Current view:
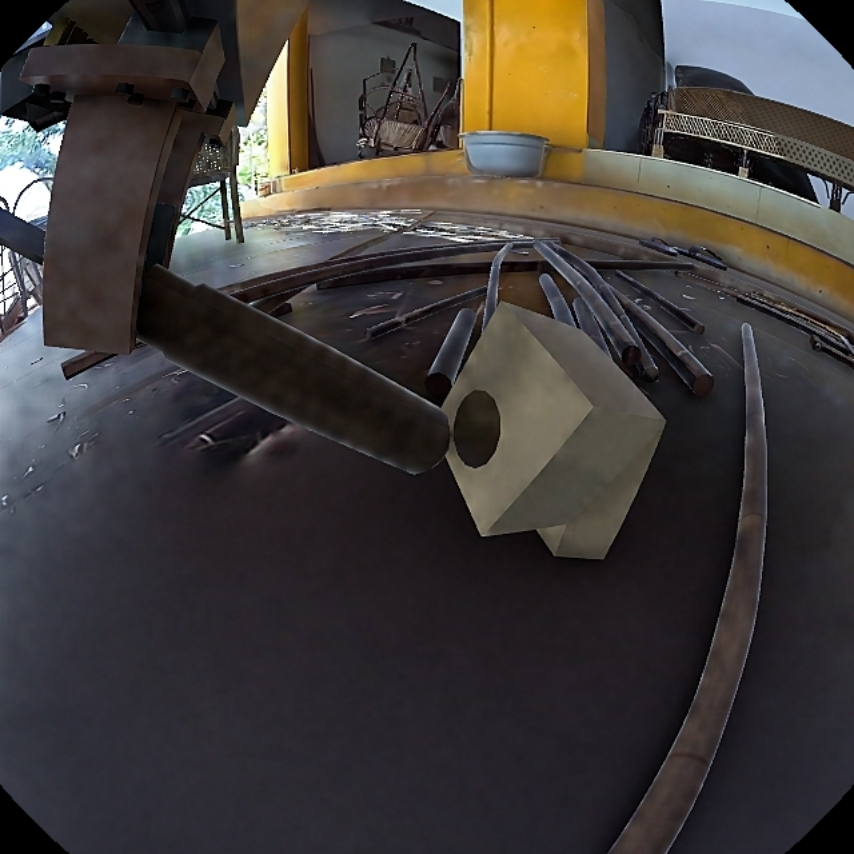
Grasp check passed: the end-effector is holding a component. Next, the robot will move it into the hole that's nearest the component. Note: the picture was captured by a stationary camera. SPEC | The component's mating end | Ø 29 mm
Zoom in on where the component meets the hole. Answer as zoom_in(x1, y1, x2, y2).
zoom_in(190, 270, 590, 670)
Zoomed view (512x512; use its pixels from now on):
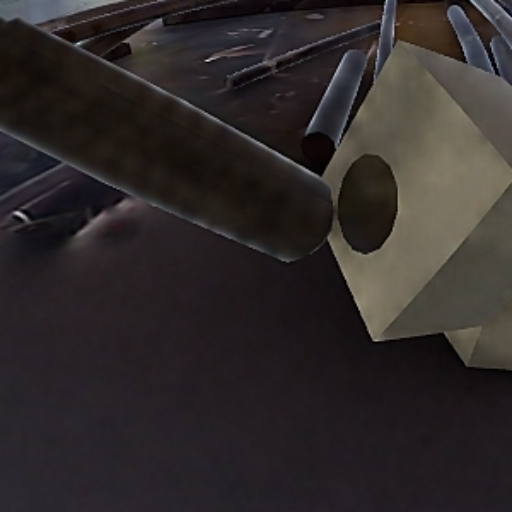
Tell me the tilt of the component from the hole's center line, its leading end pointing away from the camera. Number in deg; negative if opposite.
+11
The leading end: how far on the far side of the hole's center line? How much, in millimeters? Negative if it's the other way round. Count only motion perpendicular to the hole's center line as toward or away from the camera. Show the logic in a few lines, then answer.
Leading end at (311, 224), hole at (365, 203)
Gap along the axis ≈ 14.4 mm
Pushed straight in, it lands at (348, 226)
Its miss has a component of 15.5 px further from the camera
Scale that way ≈ 1.78 px/mm
Offset = 15.5 / 1.78 = 8.7 mm
Final answer: +8.7
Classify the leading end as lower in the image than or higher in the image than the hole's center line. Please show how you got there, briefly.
Leading end at (311, 224), hole at (365, 203)
Gap along the axis ≈ 14.4 mm
Pushed straight in, it lands at (348, 226)
Its miss has a component of 23.4 px toward the bottom of the picture
Scale that way ≈ 3.05 px/mm
Offset = 23.4 / 3.05 = 7.7 mm
Final answer: Lower
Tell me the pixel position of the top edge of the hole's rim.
(368, 153)
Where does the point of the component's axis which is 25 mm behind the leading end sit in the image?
(251, 195)
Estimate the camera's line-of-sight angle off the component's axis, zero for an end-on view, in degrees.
50
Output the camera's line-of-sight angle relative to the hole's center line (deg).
53
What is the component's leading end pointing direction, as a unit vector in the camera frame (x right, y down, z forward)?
[0.70, 0.36, 0.62]
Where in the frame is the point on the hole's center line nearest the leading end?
(327, 200)
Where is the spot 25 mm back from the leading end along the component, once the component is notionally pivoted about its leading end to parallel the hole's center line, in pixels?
(238, 220)
